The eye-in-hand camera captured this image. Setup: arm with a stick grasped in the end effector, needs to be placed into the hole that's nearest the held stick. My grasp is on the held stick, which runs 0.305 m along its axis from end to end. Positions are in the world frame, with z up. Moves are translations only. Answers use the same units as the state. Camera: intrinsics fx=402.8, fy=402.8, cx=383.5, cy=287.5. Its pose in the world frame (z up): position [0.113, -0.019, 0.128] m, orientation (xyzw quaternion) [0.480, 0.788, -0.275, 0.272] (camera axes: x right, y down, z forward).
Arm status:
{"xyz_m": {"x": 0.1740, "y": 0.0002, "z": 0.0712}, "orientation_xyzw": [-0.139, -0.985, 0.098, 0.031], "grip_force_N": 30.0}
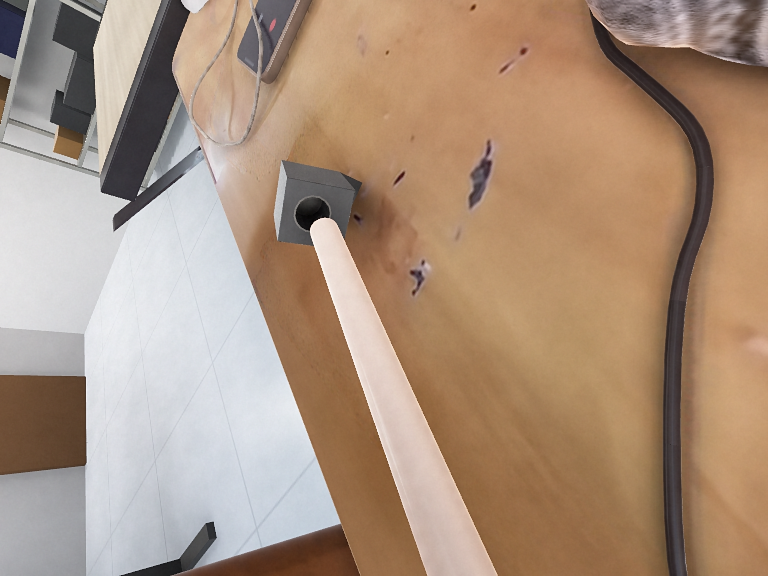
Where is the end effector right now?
{"x": 0.1740, "y": 0.0002, "z": 0.0712}
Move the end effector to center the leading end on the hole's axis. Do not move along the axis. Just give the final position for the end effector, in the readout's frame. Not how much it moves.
{"x": 0.1736, "y": -0.0006, "z": 0.0738}
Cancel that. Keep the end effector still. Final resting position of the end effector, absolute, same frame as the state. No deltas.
{"x": 0.1740, "y": 0.0002, "z": 0.0712}
